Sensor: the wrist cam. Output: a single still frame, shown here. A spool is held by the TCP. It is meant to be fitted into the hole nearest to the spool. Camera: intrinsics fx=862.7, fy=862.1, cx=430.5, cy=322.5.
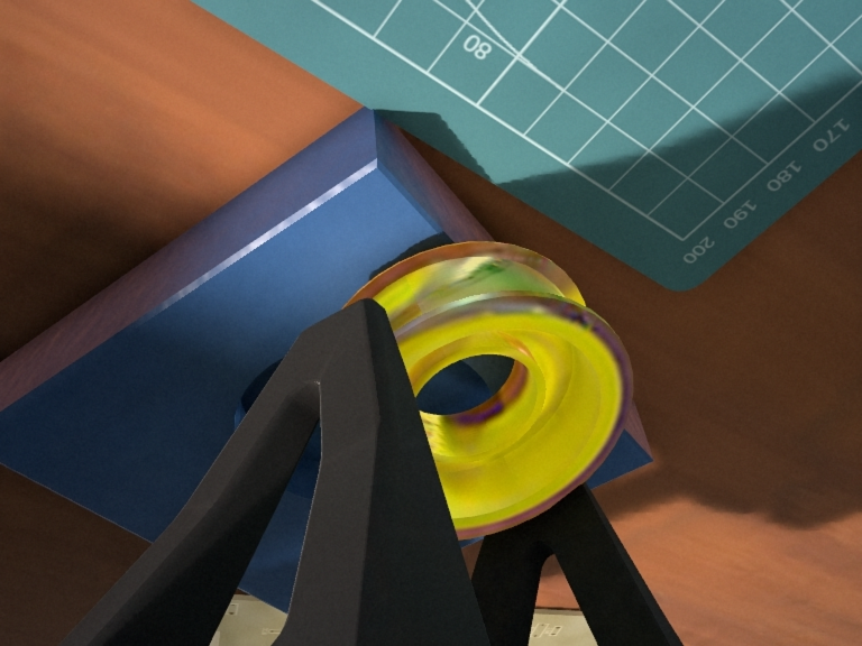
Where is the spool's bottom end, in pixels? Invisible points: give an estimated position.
(456, 366)

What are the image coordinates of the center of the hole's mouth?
(367, 429)

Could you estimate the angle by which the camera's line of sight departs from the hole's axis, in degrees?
51 deg

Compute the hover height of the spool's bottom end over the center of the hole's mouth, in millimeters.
7.9 mm

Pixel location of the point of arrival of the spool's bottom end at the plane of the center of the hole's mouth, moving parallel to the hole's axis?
(451, 334)

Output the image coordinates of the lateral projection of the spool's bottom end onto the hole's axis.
(368, 462)

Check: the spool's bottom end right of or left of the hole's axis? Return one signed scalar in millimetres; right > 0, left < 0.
17.0

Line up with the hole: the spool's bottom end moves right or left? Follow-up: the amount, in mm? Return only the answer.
Left, 17.0 mm

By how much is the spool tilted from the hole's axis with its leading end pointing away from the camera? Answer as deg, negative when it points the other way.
7

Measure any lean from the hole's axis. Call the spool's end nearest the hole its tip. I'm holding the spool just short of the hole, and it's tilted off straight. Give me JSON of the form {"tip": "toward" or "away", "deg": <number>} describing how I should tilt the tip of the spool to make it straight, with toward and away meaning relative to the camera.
{"tip": "toward", "deg": 7}

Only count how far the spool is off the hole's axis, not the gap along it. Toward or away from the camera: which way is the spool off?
Toward the camera

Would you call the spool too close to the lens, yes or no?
Yes

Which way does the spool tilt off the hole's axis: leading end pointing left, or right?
Left

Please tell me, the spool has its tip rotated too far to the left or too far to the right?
Too far to the left.
